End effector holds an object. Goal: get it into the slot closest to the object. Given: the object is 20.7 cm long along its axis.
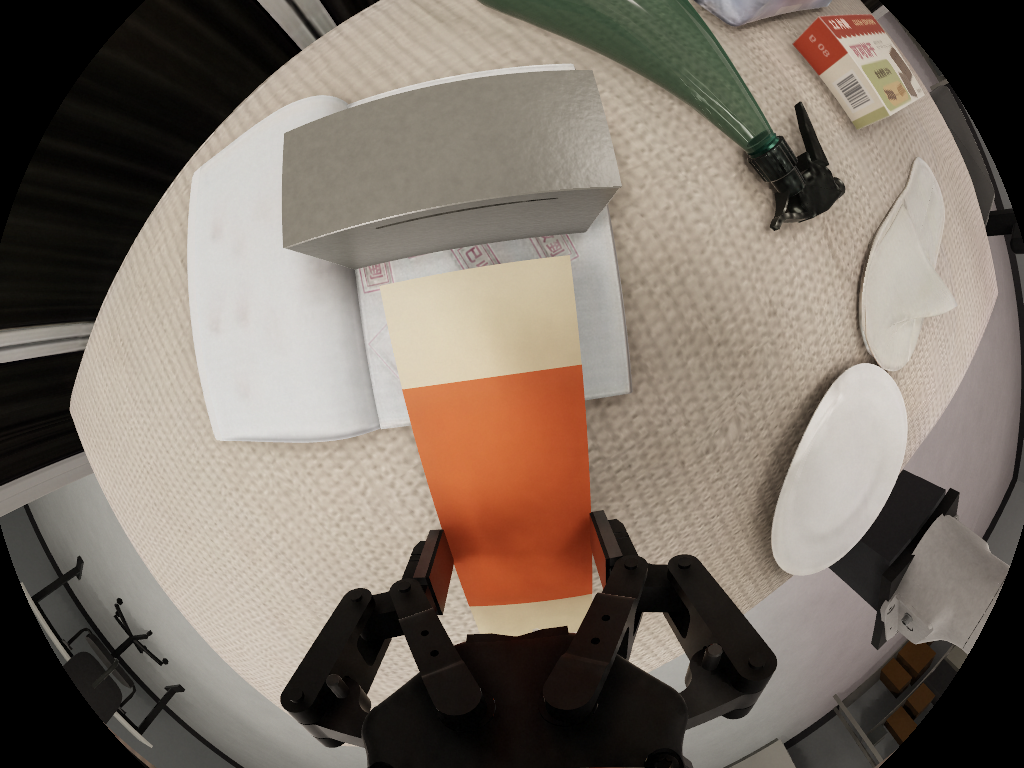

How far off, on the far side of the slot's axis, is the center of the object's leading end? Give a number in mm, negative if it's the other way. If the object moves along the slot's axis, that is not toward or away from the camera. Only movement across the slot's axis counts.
-5.4

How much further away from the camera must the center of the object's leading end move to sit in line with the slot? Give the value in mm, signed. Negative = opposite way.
5.4

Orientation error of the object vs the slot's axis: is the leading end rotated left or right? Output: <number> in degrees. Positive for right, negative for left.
-1

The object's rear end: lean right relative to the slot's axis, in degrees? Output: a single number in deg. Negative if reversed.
1

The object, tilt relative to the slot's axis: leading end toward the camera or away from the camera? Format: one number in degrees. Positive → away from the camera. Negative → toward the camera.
-10
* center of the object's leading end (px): (471, 268)
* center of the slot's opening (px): (464, 209)
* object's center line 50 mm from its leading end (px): (494, 403)
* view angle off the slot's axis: 71°
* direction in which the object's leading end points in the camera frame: [-0.14, -0.94, -0.32]
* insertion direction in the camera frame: [-0.13, -0.98, -0.16]
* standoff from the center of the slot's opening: 23.4 mm
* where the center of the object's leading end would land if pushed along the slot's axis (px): (463, 205)
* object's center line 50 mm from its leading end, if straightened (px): (492, 410)
